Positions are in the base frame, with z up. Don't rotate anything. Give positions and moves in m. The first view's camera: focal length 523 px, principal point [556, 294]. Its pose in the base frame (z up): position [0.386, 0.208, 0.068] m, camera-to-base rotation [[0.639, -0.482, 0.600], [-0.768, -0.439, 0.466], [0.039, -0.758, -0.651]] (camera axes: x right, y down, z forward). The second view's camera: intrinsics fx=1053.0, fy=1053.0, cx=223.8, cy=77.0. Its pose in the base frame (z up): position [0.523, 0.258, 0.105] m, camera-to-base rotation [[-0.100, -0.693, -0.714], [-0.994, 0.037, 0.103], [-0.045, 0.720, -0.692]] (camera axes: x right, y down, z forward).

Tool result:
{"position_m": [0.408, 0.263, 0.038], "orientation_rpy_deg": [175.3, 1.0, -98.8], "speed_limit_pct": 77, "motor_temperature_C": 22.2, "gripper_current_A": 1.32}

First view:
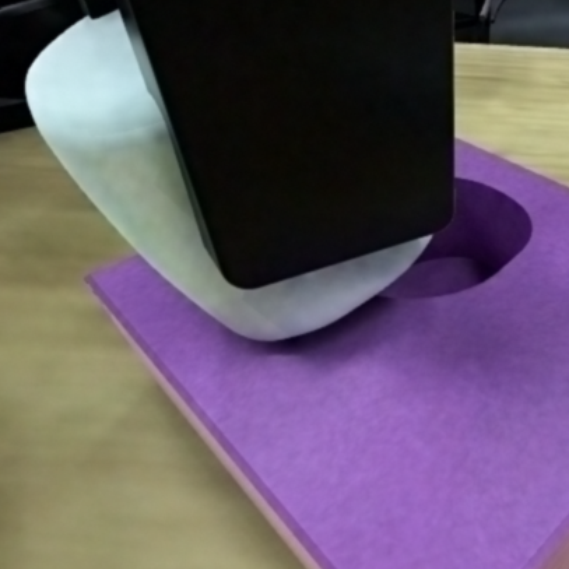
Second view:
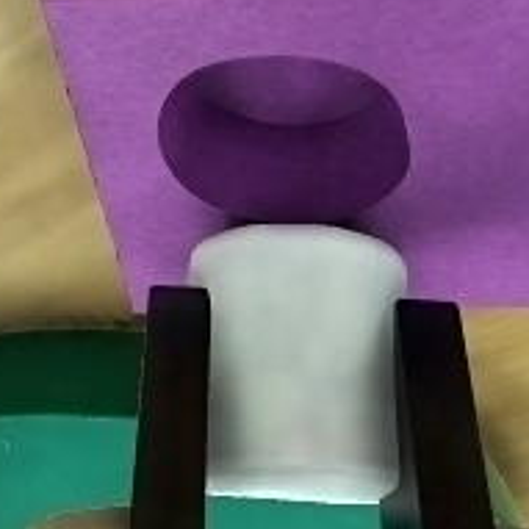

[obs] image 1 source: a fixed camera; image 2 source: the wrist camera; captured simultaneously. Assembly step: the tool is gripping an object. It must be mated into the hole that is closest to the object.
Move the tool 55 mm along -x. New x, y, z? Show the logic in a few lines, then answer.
Now at [0.408, 0.263, 0.038]
Move by [-0.055, 0.000, 0.000]
x: 0.408 - 0.055 = 0.353
y: 0.263 + 0.000 = 0.263
z: 0.038 + 0.000 = 0.038
Final answer: [0.353, 0.263, 0.038]
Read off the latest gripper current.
1.32 A
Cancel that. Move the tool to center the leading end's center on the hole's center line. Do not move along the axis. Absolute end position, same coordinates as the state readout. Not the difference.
[0.424, 0.264, 0.038]
